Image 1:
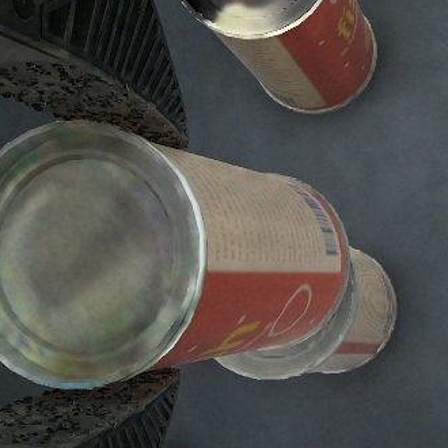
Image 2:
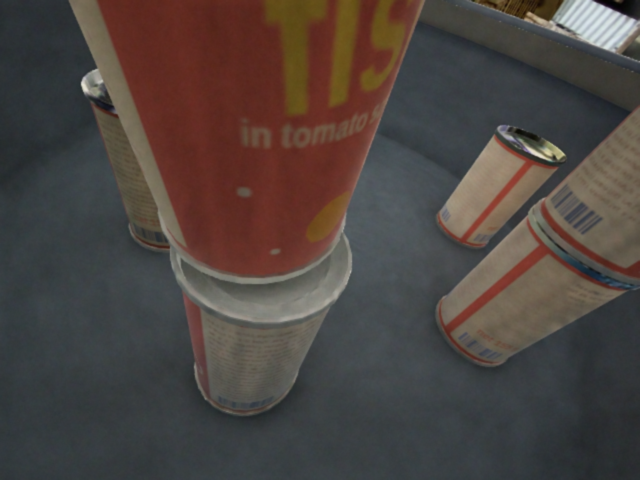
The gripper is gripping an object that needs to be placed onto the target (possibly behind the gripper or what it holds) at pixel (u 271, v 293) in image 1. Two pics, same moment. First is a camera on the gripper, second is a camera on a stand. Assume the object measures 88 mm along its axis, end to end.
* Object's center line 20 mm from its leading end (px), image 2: (258, 147)
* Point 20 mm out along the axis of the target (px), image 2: (277, 185)
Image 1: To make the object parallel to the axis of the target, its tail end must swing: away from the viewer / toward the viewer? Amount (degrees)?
6° toward
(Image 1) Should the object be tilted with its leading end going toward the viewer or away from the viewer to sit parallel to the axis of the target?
Away
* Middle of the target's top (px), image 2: (268, 241)
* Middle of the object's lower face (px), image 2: (258, 204)
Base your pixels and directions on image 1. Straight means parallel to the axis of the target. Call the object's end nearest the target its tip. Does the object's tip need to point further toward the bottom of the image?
Yes
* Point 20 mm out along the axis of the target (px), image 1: (251, 288)
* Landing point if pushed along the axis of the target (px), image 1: (272, 264)
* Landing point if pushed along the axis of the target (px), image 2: (256, 221)
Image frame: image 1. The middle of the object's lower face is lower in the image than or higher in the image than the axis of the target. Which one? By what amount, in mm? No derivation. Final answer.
8.3 mm higher
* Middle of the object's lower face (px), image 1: (266, 261)
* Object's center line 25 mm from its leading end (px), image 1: (226, 260)
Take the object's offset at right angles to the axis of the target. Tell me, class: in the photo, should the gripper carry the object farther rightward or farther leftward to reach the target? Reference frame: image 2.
It should carry it farther rightward.
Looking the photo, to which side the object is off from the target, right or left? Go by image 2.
Left
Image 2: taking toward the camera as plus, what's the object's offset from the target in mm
-7.6 mm
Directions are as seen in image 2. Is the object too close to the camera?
No.
